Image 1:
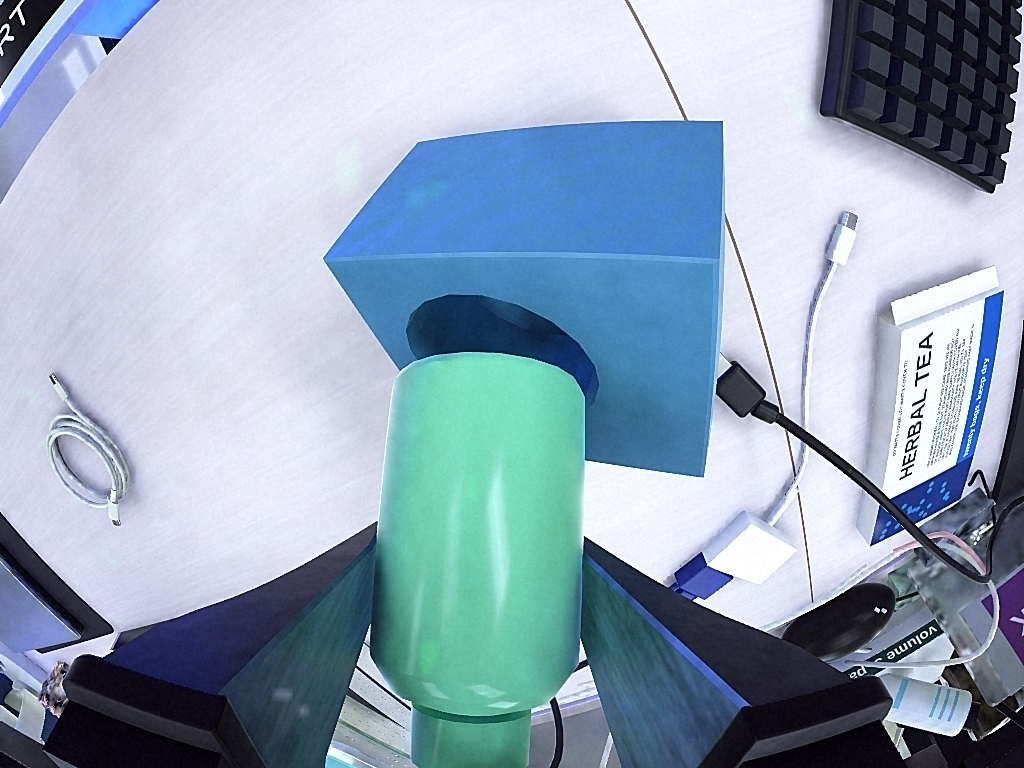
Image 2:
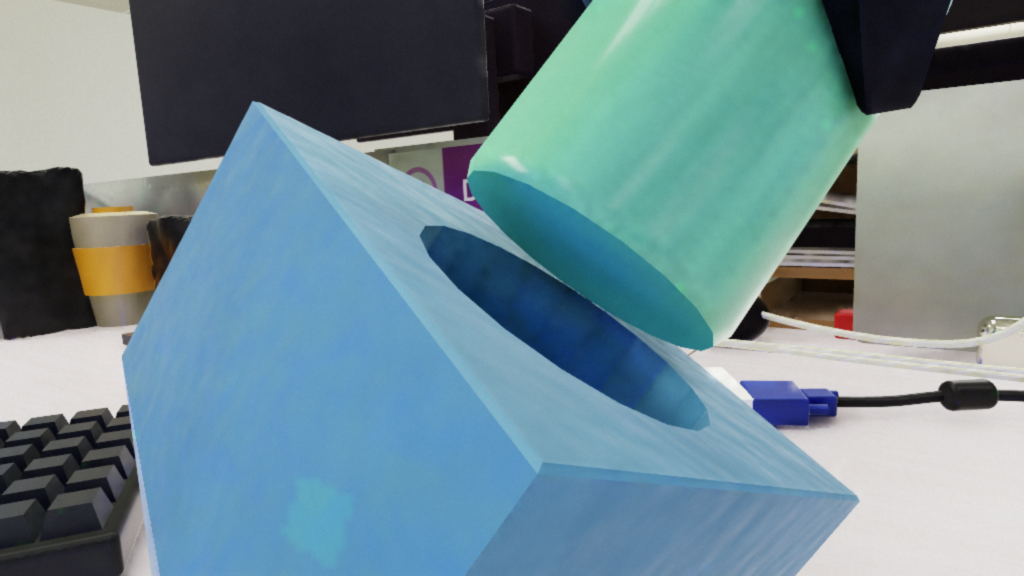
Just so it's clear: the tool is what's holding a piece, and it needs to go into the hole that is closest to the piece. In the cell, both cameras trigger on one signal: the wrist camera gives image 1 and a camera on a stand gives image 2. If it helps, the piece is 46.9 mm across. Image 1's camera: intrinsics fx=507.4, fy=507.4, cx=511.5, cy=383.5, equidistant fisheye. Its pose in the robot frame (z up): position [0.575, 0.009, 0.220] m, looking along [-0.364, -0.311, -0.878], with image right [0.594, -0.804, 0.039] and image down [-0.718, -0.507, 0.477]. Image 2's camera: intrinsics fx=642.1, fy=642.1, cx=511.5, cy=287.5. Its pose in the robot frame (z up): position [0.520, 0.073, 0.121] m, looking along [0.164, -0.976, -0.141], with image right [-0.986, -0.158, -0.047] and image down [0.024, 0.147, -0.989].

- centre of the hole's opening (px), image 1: (499, 366)
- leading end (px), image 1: (488, 388)
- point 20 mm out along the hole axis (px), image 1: (472, 431)
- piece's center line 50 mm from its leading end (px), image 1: (476, 595)
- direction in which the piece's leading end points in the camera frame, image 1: [0.04, -0.94, 0.34]
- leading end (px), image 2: (584, 265)
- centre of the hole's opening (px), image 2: (566, 317)
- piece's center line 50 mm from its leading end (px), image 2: (758, 22)
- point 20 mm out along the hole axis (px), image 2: (639, 211)
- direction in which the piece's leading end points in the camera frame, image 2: [-0.59, 0.80, -0.13]
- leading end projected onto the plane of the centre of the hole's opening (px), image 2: (553, 310)
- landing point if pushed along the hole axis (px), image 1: (500, 361)
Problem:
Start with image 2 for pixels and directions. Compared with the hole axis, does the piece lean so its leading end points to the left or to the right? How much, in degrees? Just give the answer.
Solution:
left, 1 degree
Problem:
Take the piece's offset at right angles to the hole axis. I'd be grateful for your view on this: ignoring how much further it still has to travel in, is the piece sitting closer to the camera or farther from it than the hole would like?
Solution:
closer
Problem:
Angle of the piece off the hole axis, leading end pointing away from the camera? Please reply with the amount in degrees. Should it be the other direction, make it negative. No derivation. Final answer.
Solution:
-20
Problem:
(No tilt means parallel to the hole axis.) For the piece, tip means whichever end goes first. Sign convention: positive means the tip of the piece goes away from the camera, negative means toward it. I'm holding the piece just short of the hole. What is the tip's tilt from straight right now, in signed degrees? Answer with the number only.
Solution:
-20
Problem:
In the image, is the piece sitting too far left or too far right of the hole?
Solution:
Left
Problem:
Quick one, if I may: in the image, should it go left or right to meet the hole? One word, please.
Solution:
right
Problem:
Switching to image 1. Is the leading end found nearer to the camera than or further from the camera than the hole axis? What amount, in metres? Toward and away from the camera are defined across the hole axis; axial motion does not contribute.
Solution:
nearer, 0.0026 m
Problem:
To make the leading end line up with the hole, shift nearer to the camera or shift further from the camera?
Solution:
further
